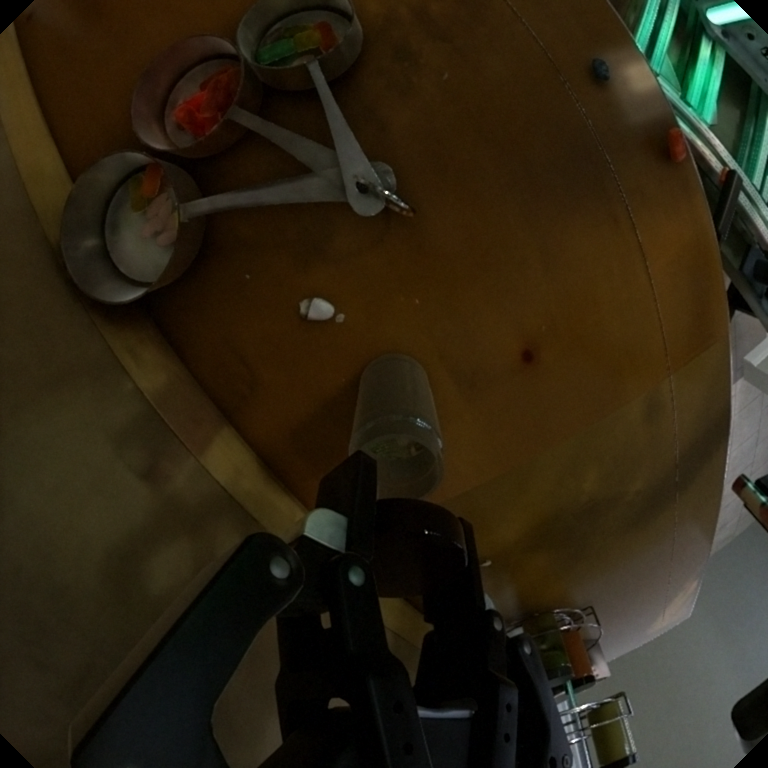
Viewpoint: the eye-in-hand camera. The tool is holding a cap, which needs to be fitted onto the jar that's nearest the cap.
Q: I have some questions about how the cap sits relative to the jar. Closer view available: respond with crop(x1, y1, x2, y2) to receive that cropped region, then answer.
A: crop(280, 410, 520, 650)
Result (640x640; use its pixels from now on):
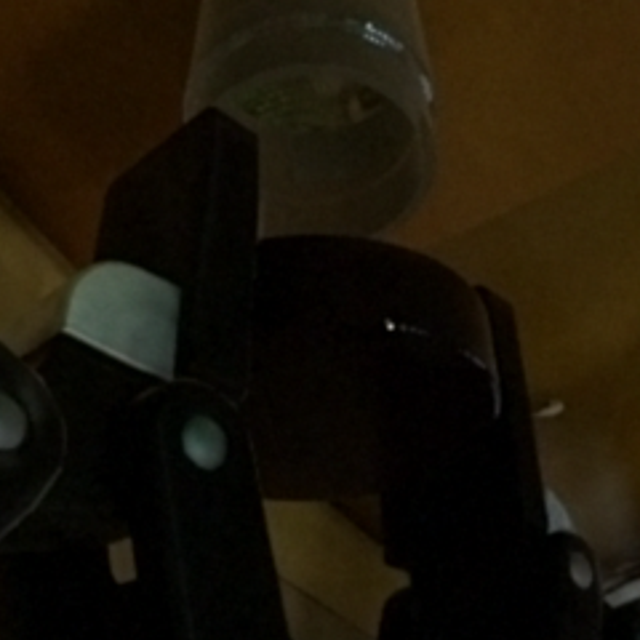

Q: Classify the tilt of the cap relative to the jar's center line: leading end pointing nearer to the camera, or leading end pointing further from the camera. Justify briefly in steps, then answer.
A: Leading end at x=310, y=346
10 mm back along its center line: x=312, y=413
If it were straight, that would be at x=312, y=408
The difference has a component of 5.1 px further from the camera
At about 4.87 px/mm, that's 5.1 / 4.87 = 1.0 mm
Its back end leans asin(1.0 / 10) = 6° that way, so its leading end points nearer to the camera
Answer: Nearer

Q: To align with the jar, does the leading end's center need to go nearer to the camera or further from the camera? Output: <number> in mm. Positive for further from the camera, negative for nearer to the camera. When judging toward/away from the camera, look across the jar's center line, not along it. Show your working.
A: Leading end at x=310, y=346, jar at x=312, y=168
Gap along the axis ≈ 35.4 mm
Pushed straight on, it lands at x=307, y=170
Its miss has a component of 1.3 px further from the camera
Scale that way ≈ 5.03 px/mm
Offset = 1.3 / 5.03 = 0.3 mm
Answer: -0.3

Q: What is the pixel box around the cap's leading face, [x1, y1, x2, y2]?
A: [133, 232, 487, 430]

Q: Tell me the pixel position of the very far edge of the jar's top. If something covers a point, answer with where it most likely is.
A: x=314, y=258

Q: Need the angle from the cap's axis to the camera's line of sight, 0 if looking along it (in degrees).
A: 56
